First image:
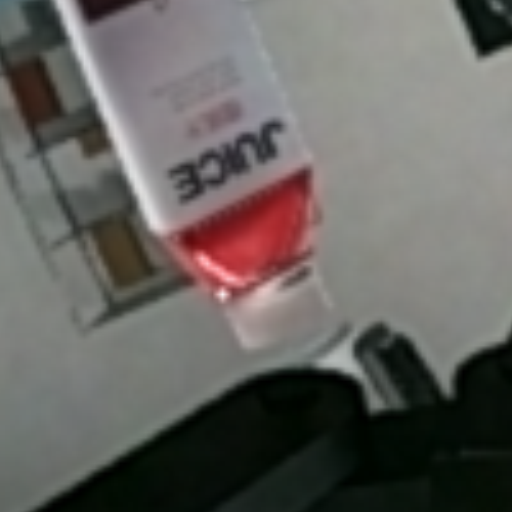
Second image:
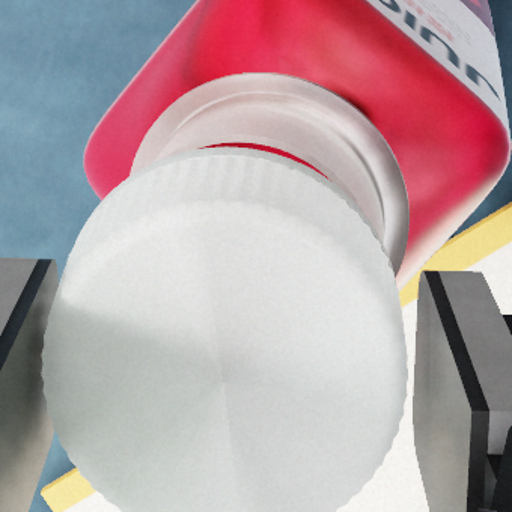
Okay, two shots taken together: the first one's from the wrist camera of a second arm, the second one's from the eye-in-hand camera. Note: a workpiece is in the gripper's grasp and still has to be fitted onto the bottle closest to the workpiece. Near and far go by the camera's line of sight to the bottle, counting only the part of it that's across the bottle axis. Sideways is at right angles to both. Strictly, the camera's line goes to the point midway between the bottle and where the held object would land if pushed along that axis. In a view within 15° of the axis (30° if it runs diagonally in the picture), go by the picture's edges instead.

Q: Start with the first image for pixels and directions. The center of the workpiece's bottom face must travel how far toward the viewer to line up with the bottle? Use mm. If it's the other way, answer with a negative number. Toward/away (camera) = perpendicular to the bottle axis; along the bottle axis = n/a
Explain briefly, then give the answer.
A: The first image: leading end at (301,349), bottle at (287,326)
The second image: leading end at (230,308), bottle at (244,264)
Let g be the gap along the axis, d the offset away from the first image's camera, and s the offset to the right in the first image
s ≈ 0.6 mm
In the first image it looks 9.2 mm out along the axis: 0.98 g - 0.18 d = 9.2
In the second image it looks 5.5 mm out along the axis: 0.4 g + 0.9 d + 0.16 s = 5.5
Solving: g = 9.7 mm, d = 1.7 mm
So: 1.7
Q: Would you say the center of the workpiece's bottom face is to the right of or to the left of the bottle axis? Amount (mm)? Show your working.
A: Leading end at (301,349), bottle at (287,326)
Gap along the axis ≈ 9.7 mm
Pushed straight on, it lands at (288,325)
Its miss has a component of 1.7 px to the right
Scale that way ≈ 2.78 px/mm
Offset = 1.7 / 2.78 = 0.6 mm
So: 0.6 mm right
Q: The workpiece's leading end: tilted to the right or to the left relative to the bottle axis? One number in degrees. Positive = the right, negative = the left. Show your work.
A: Leading end at (301,349)
10 mm back along its center line: (316,373)
If it were straight, that would be at (313,374)
The difference has a component of 3.1 px to the right
At about 2.75 px/mm, that's 3.1 / 2.75 = 1.1 mm
Its back end leans asin(1.1 / 10) = 6° that way, so its leading end points to the left
So: -6
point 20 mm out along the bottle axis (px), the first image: (312,376)
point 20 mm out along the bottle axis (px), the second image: (219,330)
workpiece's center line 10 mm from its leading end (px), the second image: (227,345)
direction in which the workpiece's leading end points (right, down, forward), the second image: [0.02, -0.19, 0.98]
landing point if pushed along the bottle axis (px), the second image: (242,277)
